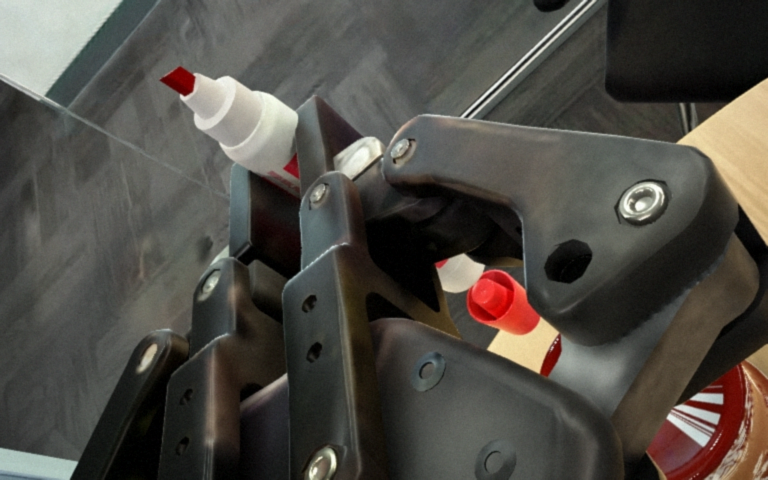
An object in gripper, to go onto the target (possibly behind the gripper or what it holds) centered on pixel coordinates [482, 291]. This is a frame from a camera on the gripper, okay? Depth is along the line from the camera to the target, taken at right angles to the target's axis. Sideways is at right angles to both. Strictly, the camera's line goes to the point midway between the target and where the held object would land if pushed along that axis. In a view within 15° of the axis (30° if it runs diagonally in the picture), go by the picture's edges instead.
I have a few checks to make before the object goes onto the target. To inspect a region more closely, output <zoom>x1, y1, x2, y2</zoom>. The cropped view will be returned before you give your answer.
<zoom>410, 190, 550, 330</zoom>
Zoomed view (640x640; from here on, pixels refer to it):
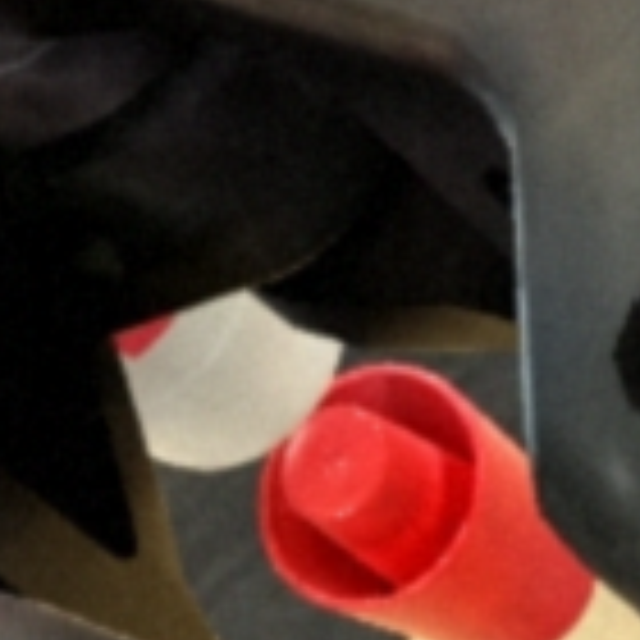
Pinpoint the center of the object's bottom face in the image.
[230, 346]
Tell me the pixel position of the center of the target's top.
[330, 461]
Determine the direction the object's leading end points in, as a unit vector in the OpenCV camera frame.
[0.60, 0.37, 0.71]
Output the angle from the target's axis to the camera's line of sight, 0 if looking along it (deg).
37°
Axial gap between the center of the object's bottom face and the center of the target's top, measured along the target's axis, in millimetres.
18.7 mm
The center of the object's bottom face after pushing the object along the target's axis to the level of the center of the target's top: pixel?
[369, 436]
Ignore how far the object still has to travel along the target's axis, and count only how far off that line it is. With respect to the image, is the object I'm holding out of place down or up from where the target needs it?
up
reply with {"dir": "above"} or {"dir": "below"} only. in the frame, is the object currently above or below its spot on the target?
{"dir": "above"}
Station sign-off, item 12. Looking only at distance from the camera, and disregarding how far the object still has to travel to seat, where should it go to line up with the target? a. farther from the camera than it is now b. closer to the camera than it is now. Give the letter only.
a
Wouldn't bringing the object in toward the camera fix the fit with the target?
No
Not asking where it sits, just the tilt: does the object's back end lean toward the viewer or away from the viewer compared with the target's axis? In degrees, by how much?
Toward, 1°
